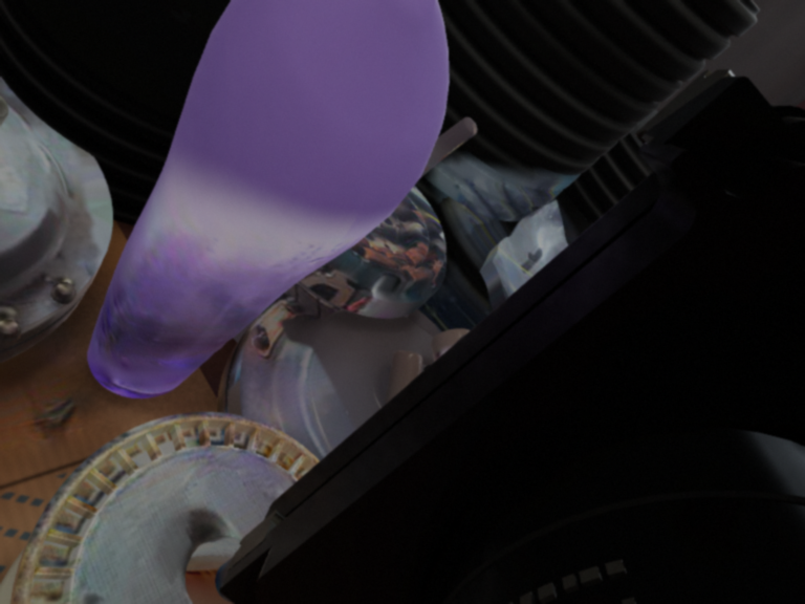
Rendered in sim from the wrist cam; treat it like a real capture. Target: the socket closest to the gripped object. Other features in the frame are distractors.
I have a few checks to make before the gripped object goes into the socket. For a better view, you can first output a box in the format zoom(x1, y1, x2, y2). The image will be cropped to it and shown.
zoom(170, 464, 310, 604)
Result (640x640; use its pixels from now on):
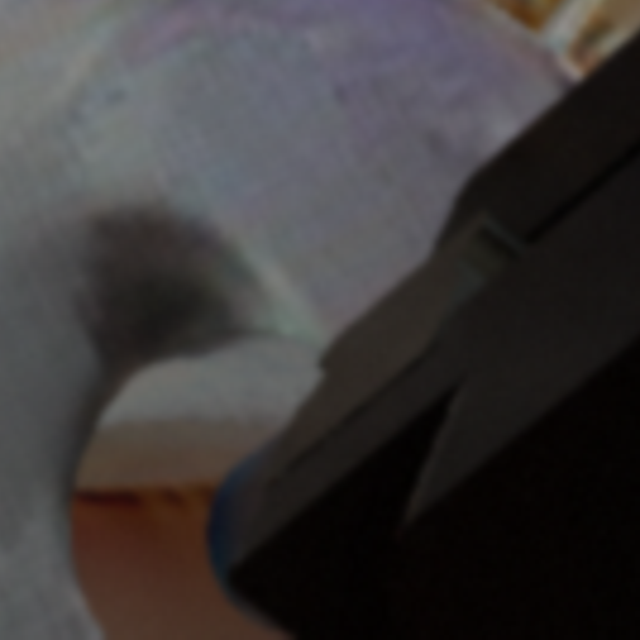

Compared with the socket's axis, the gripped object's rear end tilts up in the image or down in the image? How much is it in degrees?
3.9° up

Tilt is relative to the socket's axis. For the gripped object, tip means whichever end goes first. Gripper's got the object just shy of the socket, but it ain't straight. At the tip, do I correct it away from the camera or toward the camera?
Away

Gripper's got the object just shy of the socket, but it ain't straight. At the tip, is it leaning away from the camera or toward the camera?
Toward

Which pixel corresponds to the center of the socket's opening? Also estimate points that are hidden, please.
[245, 510]

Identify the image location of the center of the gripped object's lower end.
[285, 542]

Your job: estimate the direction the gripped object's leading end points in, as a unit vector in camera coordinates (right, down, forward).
[-0.67, 0.61, 0.43]

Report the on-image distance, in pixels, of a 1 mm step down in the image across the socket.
13.2

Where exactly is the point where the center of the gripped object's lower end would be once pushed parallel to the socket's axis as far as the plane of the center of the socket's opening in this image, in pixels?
[268, 551]

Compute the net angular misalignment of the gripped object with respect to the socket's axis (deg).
12.9
